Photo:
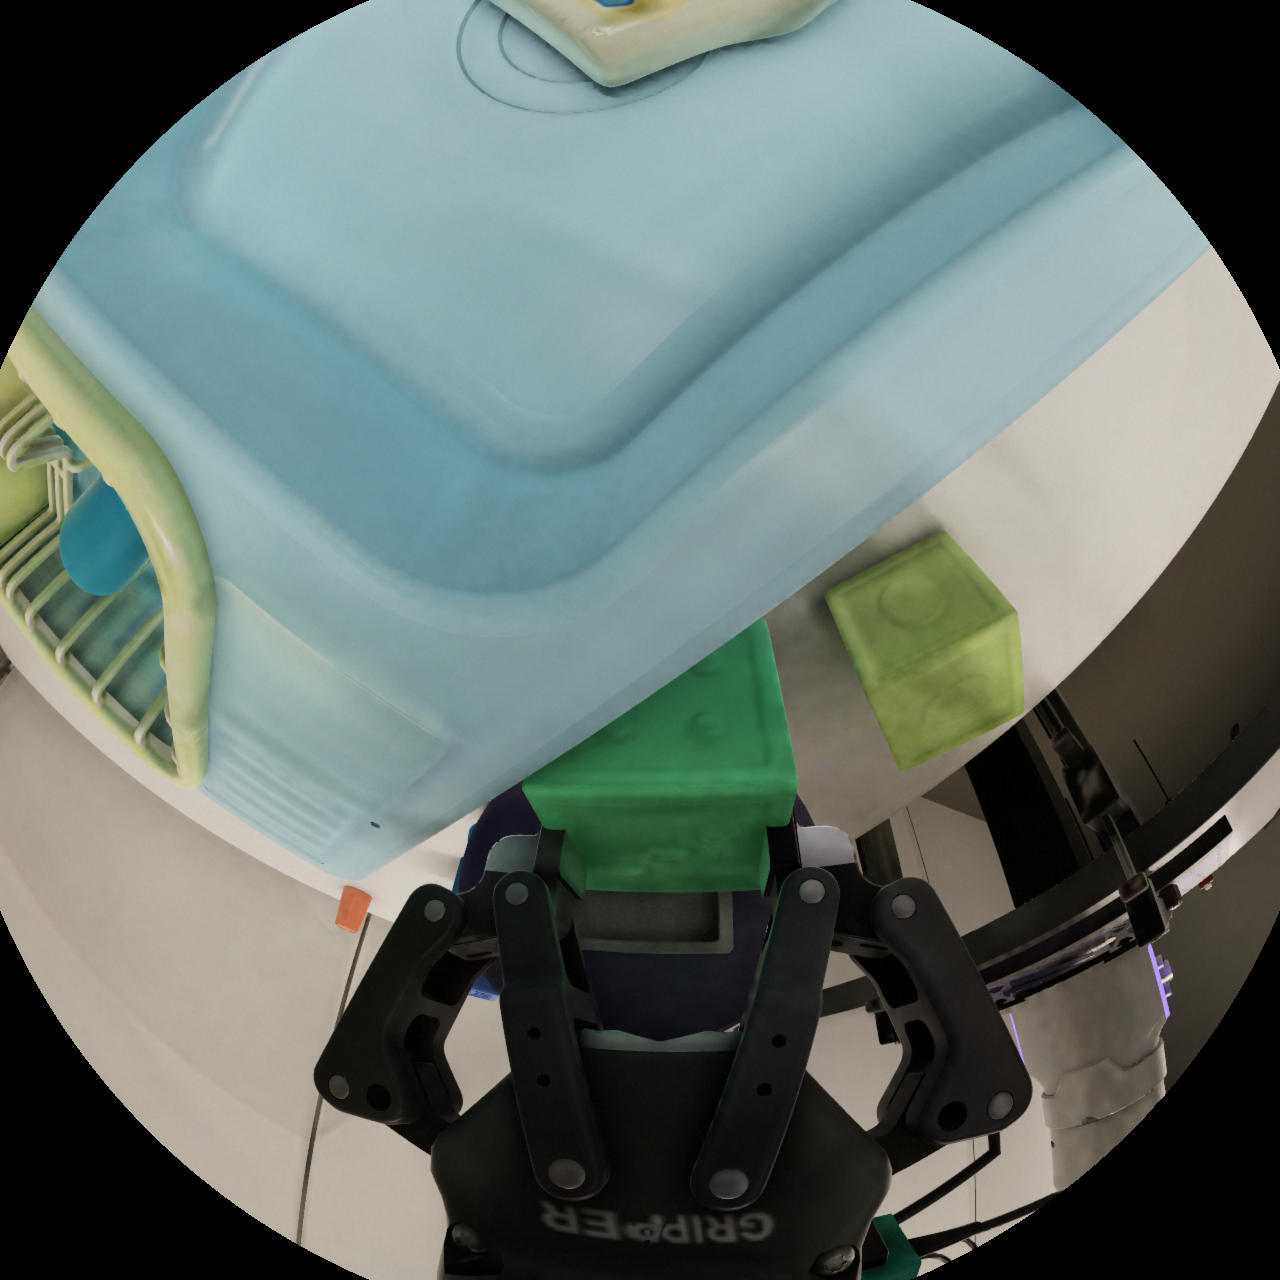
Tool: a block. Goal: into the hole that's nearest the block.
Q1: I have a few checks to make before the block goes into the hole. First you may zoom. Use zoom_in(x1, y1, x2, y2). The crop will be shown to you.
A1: zoom_in(360, 520, 880, 1040)
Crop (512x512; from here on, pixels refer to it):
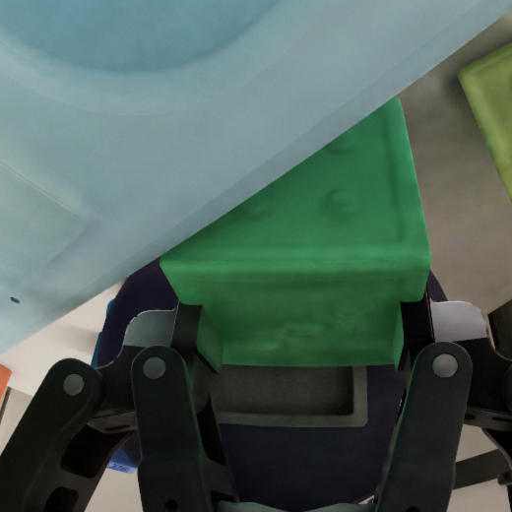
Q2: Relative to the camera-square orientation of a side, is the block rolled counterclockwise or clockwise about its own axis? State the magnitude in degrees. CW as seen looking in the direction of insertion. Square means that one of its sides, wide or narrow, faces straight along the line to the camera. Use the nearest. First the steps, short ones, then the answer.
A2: Across its leading end, its midline runs from [228, 288] to [399, 286]
Square to the camera, that would run from [227, 296] to [398, 278]
So it's rolled about 6° clockwise
Final answer: clockwise, 6 deg
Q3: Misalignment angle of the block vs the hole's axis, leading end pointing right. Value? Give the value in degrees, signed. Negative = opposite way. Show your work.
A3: Leading end at [313, 289]
50 mm back along its center line: [301, 180]
If it were straight, that would be at [304, 181]
The difference has a component of 2.2 px left
At about 4.24 px/mm, that's 2.2 / 4.24 = 0.5 mm
Its back end leans asin(0.5 / 50) = 1° that way, so its leading end points right
Final answer: 1
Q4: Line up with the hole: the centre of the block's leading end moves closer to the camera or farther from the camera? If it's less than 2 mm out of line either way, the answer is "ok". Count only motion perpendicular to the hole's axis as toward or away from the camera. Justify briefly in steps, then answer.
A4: Leading end at [313, 289], hole at [271, 338]
Gap along the axis ≈ 22.9 mm
Pushed straight in, it lands at [315, 321]
Its miss has a component of 10.2 px farther from the camera
Scale that way ≈ 2.49 px/mm
Offset = 10.2 / 2.49 = 4.1 mm
Final answer: closer
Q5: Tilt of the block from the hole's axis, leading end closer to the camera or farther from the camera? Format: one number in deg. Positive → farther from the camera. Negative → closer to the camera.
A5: -1
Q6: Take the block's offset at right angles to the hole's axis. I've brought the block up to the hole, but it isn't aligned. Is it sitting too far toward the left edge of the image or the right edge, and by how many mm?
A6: The right edge, 16.2 mm
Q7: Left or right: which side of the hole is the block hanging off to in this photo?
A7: right
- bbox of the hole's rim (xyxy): [180, 271, 354, 415]
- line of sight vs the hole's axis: 25 deg
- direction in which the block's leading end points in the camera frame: [0.11, 0.78, 0.61]
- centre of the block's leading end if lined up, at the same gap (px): [263, 308]
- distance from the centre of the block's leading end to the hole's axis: 16.7 mm
